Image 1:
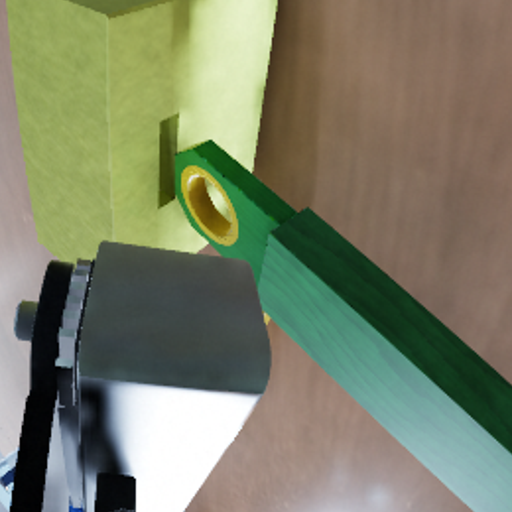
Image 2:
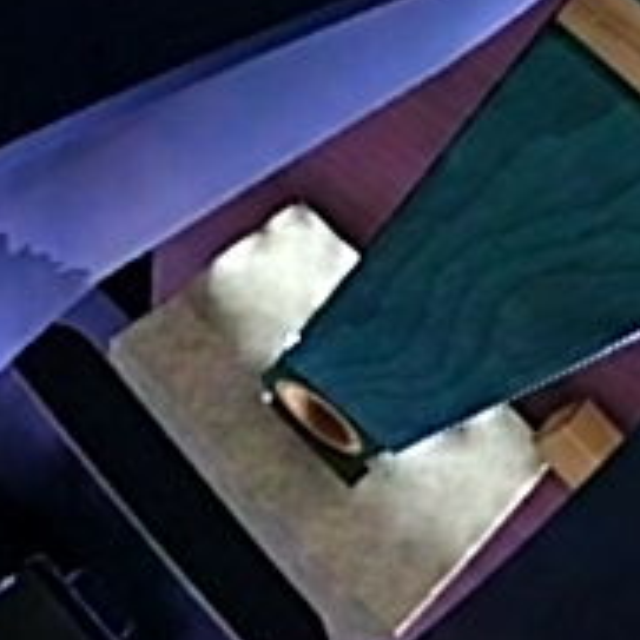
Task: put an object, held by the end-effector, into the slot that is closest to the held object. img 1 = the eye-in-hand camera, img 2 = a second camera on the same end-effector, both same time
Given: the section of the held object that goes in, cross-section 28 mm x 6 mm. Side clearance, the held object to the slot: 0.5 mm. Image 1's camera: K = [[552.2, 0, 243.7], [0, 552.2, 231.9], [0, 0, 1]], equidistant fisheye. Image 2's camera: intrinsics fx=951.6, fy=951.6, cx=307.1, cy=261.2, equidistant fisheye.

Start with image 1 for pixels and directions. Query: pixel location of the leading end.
[183, 169]
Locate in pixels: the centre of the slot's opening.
[168, 163]
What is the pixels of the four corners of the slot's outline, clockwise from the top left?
[160, 121], [179, 112], [175, 199], [158, 209]
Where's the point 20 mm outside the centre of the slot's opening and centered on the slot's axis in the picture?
[223, 195]
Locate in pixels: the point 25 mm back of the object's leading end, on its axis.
[247, 227]
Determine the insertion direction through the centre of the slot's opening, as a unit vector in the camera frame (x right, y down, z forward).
[-0.78, -0.48, 0.41]
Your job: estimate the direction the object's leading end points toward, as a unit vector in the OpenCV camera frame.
[-0.67, -0.62, 0.42]
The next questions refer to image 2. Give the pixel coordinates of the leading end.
[311, 419]
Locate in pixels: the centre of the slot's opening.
[316, 433]
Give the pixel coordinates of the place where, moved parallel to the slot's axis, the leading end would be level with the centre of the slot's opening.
[303, 430]
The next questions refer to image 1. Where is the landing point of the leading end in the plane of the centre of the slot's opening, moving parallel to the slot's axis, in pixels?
[163, 157]
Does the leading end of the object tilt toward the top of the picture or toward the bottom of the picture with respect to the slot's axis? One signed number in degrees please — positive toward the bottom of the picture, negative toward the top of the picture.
-10
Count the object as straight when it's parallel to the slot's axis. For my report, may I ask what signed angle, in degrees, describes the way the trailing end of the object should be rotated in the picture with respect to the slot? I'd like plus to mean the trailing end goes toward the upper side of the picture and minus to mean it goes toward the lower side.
+10°
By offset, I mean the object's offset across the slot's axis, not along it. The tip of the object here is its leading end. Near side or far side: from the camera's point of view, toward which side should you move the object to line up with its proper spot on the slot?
Far side
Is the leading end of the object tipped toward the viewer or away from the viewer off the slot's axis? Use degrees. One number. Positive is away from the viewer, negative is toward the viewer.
1
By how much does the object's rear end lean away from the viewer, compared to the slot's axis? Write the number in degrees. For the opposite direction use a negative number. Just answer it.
-1
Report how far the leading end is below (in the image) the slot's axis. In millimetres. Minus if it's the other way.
-0.6
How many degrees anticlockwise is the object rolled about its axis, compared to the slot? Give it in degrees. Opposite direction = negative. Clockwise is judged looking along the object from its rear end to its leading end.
8
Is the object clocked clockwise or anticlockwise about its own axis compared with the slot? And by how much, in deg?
8° anticlockwise
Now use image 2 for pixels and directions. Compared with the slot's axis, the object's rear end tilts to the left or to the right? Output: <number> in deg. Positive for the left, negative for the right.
1
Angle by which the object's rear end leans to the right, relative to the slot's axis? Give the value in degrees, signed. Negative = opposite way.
-1
